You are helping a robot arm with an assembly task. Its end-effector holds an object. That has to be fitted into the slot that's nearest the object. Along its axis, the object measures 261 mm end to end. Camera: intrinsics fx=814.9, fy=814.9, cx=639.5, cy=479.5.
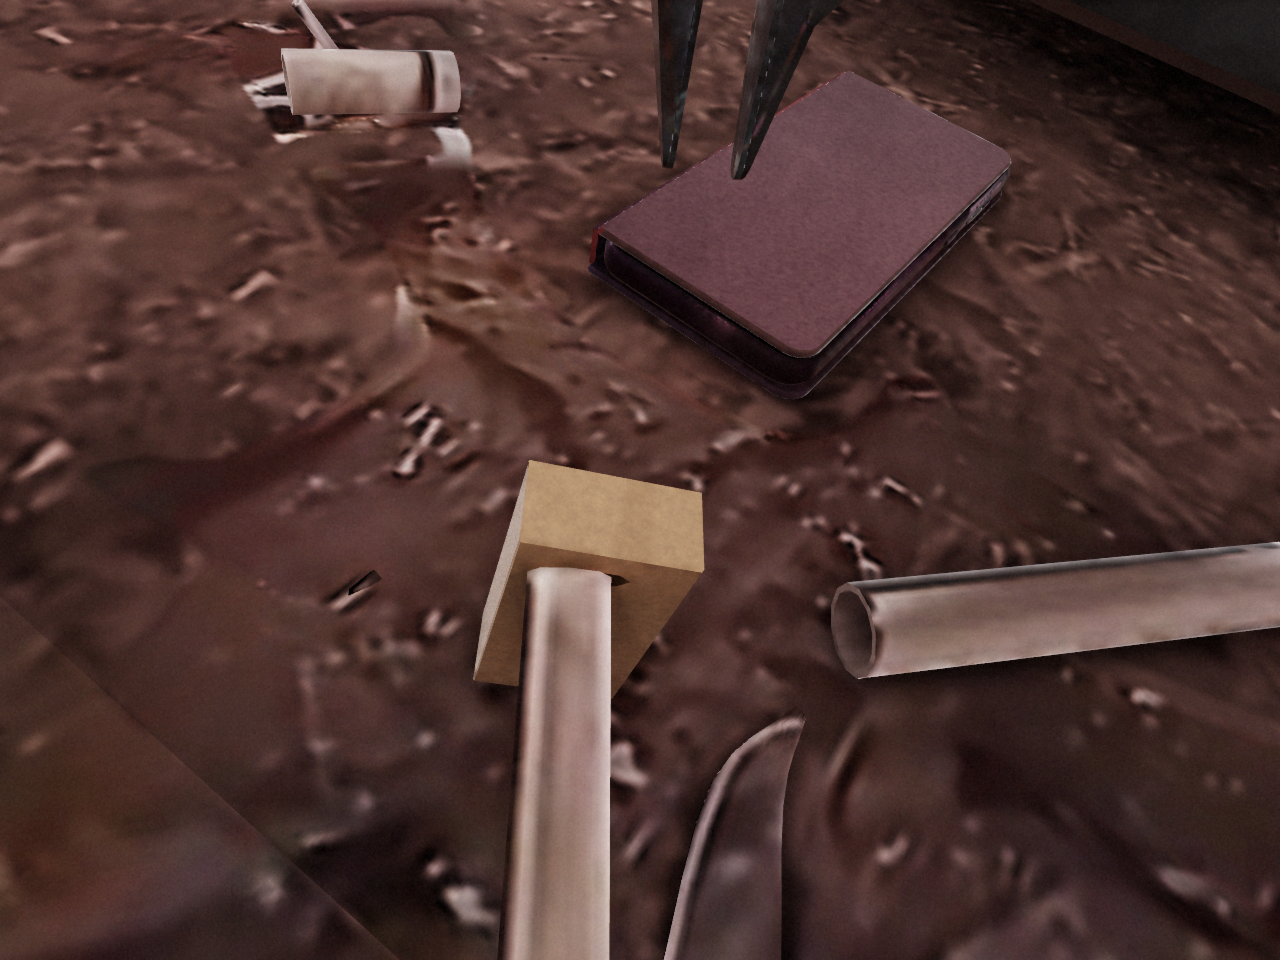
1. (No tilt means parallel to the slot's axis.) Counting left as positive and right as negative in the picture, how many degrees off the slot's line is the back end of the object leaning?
-2°
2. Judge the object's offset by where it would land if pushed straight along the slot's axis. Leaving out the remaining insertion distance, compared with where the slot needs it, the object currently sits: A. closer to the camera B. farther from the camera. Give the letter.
A
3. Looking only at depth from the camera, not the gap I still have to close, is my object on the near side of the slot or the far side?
It's on the near side.
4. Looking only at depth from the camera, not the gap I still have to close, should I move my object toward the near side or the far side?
Toward the far side.
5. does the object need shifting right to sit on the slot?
yes
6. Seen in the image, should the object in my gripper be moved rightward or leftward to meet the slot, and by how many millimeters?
Rightward, 3.0 mm
